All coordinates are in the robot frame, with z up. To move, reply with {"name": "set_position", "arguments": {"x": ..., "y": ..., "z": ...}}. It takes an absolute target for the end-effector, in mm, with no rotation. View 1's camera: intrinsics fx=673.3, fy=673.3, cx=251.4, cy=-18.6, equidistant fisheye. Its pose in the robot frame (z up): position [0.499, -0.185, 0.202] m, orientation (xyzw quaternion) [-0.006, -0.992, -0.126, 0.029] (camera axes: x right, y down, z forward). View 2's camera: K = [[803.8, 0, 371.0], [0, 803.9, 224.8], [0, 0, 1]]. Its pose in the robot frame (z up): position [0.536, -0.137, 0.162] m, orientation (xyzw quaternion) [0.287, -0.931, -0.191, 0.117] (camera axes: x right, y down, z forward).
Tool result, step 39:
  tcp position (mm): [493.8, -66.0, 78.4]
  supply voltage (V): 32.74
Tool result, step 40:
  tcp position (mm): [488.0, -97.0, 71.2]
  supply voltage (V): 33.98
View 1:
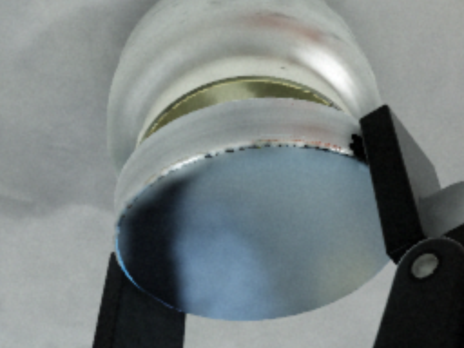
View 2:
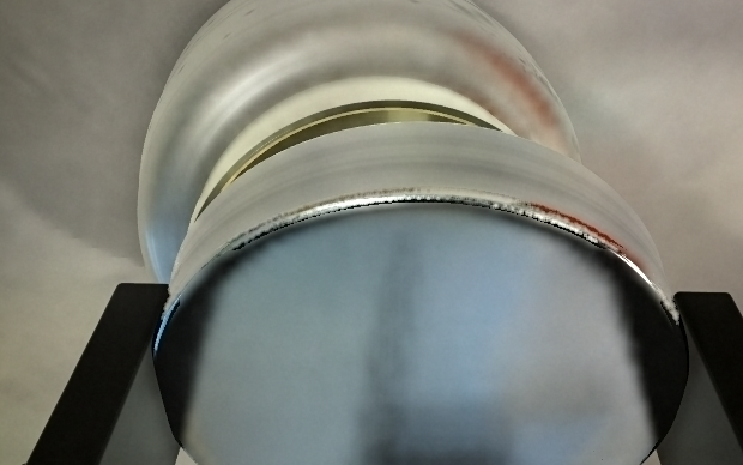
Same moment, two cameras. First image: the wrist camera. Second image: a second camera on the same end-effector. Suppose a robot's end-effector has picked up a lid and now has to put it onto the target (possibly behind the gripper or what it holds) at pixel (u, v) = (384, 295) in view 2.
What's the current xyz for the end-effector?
[488.0, -97.0, 71.2]

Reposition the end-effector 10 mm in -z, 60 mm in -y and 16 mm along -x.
{"name": "set_position", "arguments": {"x": 472.0, "y": -157.0, "z": 61.2}}

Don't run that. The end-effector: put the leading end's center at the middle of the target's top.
{"name": "set_position", "arguments": {"x": 488.4, "y": -93.6, "z": 58.5}}

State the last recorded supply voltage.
33.98 V

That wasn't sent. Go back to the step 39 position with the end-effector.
{"name": "set_position", "arguments": {"x": 493.8, "y": -66.0, "z": 78.4}}
